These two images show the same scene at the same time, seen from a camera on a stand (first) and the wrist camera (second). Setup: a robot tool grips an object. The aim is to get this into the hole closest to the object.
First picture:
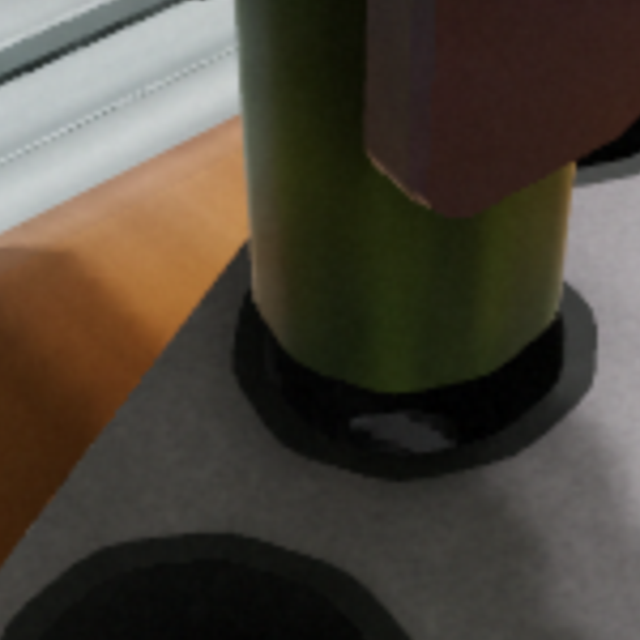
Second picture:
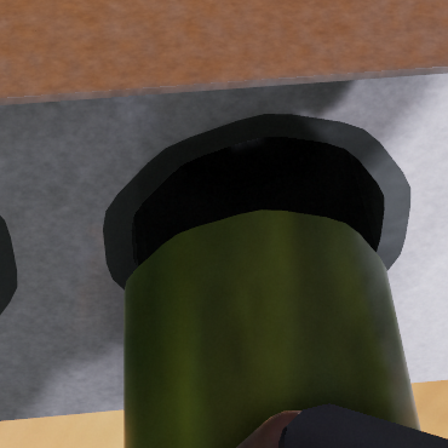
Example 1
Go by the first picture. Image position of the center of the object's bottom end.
(406, 273)
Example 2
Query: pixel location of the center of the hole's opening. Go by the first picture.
(413, 340)
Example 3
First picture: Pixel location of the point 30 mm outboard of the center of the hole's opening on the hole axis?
(414, 67)
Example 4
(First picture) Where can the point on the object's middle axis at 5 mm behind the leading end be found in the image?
(407, 231)
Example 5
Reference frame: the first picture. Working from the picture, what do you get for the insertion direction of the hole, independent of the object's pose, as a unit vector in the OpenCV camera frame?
[-0.03, 0.82, 0.57]
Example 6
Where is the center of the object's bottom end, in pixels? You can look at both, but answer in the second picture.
(258, 301)
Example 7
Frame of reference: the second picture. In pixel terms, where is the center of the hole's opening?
(261, 233)
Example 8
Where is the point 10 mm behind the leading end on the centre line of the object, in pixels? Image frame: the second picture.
(267, 383)
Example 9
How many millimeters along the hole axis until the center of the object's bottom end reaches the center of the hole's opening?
9 mm
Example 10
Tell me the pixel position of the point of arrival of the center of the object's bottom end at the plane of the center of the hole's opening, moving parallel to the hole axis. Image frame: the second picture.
(246, 235)
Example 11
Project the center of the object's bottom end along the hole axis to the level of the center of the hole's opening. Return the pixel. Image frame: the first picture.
(406, 351)
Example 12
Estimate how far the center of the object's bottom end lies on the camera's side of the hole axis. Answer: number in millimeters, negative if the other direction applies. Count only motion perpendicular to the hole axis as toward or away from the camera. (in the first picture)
1
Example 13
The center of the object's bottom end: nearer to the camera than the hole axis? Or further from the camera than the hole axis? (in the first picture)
Nearer
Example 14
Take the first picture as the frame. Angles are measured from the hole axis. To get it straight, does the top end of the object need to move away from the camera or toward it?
Away
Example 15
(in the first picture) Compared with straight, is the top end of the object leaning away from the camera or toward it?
Toward
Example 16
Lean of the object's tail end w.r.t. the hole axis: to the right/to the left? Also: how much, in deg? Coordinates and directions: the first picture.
1° right
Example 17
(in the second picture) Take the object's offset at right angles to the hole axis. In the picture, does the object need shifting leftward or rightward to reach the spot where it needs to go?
It needs shifting rightward.
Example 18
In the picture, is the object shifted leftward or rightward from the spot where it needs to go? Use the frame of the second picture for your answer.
It's shifted leftward.
